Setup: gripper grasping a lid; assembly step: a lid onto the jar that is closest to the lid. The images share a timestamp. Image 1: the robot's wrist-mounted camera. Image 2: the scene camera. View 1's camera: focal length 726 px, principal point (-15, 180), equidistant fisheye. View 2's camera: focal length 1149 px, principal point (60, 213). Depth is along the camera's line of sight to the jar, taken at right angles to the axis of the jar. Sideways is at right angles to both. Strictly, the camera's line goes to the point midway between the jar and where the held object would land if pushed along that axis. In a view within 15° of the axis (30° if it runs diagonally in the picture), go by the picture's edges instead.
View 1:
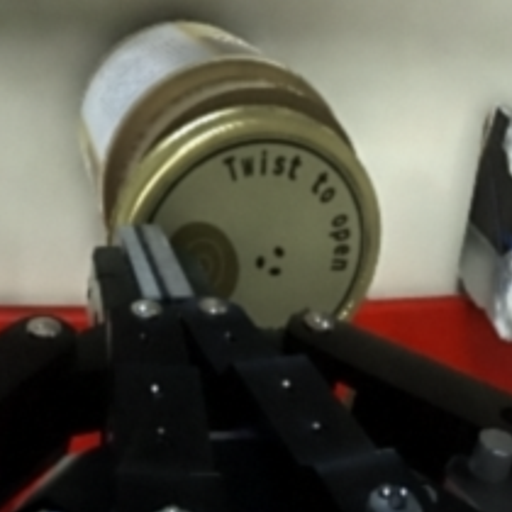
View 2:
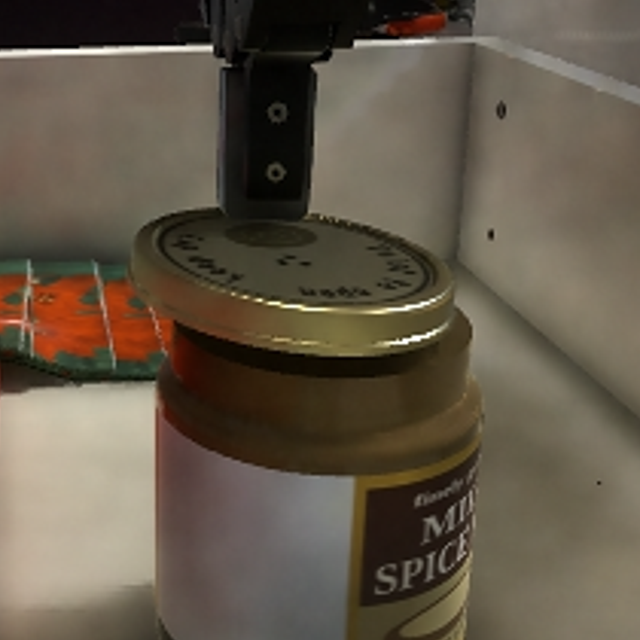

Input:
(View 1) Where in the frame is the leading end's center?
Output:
(245, 247)
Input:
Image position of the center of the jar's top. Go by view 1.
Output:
(249, 212)
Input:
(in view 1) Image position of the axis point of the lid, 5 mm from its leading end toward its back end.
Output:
(252, 254)
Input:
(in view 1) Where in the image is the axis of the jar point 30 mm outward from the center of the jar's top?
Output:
(289, 265)
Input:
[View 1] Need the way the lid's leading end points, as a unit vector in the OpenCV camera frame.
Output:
[0.01, -0.27, 0.96]
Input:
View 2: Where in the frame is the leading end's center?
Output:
(286, 290)
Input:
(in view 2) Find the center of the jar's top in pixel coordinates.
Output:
(318, 316)
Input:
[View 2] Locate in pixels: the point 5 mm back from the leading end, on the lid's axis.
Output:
(289, 269)
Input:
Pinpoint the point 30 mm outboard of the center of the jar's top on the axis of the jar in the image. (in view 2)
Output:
(324, 189)
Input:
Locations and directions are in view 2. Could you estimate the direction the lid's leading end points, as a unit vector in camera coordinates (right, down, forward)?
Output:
[-0.07, 0.95, 0.29]
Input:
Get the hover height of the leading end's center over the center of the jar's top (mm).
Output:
6.0 mm
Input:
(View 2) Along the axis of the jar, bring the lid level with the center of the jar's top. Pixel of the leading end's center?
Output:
(285, 315)
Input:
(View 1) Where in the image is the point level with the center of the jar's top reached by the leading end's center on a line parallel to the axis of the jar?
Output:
(238, 236)
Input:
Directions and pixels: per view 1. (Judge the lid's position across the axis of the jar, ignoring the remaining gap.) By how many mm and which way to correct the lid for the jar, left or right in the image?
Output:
6.0 mm right
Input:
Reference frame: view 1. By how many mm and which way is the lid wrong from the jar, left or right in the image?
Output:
6.0 mm left
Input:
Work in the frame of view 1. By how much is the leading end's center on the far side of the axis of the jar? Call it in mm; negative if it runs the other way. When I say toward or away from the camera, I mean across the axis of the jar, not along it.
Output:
4.2
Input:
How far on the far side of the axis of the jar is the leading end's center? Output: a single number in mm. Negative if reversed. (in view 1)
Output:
4.2
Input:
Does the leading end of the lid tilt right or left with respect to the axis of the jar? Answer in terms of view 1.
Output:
Left
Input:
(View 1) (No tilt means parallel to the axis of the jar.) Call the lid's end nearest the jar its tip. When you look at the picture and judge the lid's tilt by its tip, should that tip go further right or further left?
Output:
The tip should go further right.
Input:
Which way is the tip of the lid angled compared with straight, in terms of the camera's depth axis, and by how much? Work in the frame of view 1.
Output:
Away from the camera, 3.7°
